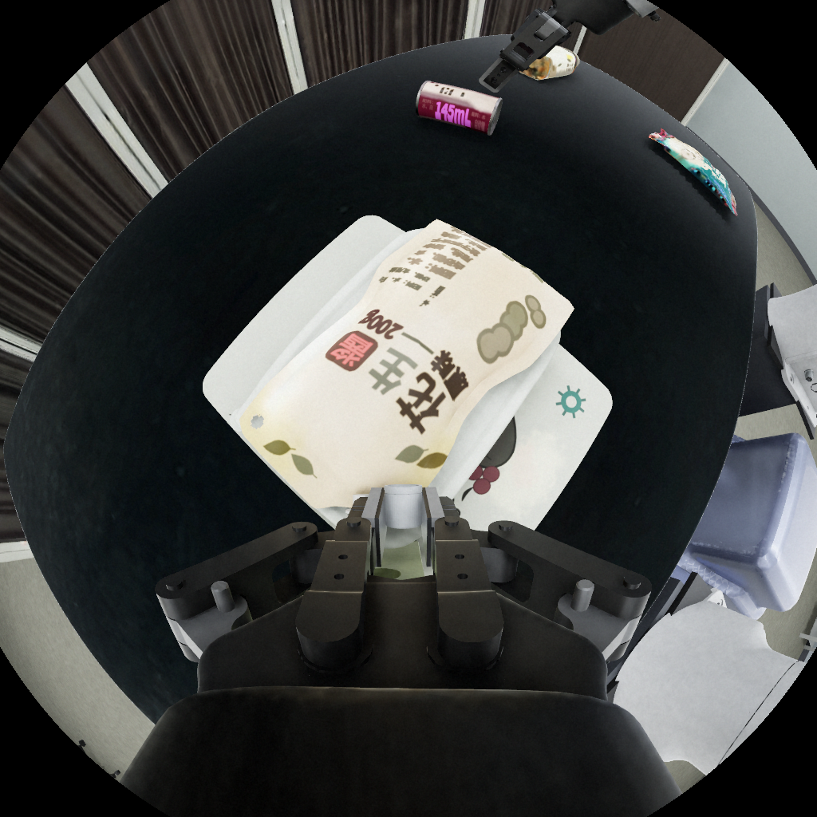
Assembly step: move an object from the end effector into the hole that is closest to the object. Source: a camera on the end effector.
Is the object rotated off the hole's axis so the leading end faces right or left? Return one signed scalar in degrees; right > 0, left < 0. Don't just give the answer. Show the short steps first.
Leading end at (403, 525)
10 mm back along its center line: (403, 504)
If it were straight, that would be at (403, 504)
The difference has a component of 0.0 px left
At about 2.18 px/mm, that's 0.0 / 2.18 = 0.0 mm
Its back end leans asin(0.0 / 10) = 0° that way
=> 0

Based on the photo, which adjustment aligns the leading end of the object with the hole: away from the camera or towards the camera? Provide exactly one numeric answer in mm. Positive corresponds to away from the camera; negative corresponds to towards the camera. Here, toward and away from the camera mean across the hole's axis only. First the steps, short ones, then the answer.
Leading end at (403, 525), hole at (381, 574)
Gap along the axis ≈ 22.7 mm
Pushed straight in, it lands at (404, 571)
Its miss has a component of 2.2 px away from the camera
Scale that way ≈ 0.67 px/mm
Offset = 2.2 / 0.67 = 3.3 mm
=> -3.3
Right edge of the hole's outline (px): (401, 573)
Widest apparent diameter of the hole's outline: 40 px
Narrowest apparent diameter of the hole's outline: 12 px
